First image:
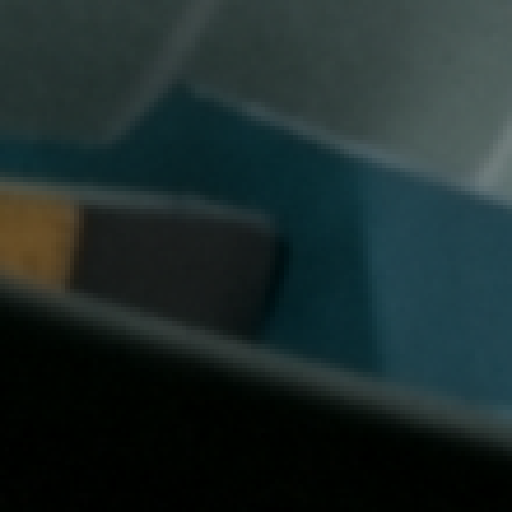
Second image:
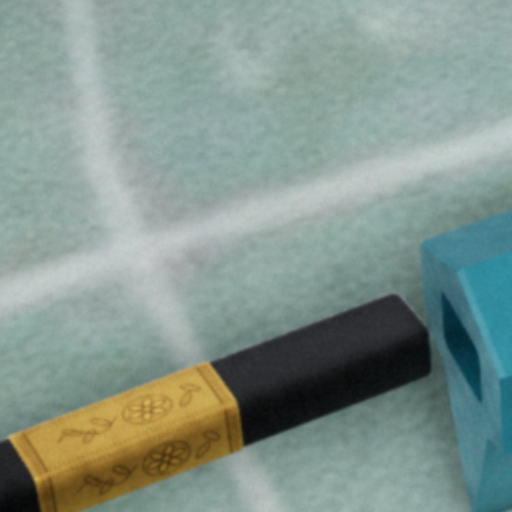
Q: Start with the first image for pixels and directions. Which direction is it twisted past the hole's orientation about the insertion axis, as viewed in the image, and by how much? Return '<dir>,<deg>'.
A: counterclockwise,8.5
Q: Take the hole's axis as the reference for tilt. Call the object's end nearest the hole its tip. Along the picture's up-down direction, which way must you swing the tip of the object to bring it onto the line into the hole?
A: Downward
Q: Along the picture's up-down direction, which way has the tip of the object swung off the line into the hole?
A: Upward
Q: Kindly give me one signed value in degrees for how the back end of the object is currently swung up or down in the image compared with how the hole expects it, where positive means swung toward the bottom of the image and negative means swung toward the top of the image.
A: +4.5°
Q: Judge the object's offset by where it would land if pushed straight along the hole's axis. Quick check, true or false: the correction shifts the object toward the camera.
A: False
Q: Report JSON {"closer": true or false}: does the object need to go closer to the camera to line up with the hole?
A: {"closer": false}
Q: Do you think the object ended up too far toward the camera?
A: Yes
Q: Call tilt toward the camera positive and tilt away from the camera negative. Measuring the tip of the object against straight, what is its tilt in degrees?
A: -2.4°
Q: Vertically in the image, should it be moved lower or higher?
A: Lower
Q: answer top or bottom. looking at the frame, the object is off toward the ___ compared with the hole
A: top
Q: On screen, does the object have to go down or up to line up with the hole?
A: Down
